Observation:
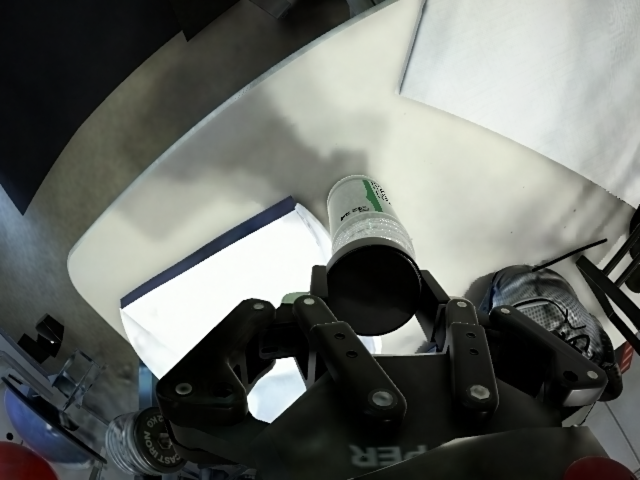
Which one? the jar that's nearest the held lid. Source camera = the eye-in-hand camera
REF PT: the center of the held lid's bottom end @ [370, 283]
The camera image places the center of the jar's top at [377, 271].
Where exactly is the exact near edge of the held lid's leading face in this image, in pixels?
[358, 238]
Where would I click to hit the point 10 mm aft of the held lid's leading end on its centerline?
[373, 291]
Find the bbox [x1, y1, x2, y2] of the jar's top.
[338, 235, 416, 302]
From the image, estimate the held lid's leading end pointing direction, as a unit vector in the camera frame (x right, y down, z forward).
[0.02, -0.29, 0.96]
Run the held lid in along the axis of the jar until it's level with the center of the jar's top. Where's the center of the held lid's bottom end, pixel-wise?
[368, 273]
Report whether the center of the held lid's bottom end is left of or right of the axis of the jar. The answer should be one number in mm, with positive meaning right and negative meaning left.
-5.1
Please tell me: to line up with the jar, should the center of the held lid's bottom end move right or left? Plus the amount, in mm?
5.1 mm right
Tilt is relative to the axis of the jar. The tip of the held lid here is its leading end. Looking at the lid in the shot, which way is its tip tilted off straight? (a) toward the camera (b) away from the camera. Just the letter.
b
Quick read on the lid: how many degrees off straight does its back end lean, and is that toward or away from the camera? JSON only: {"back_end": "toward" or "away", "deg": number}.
{"back_end": "toward", "deg": 11}
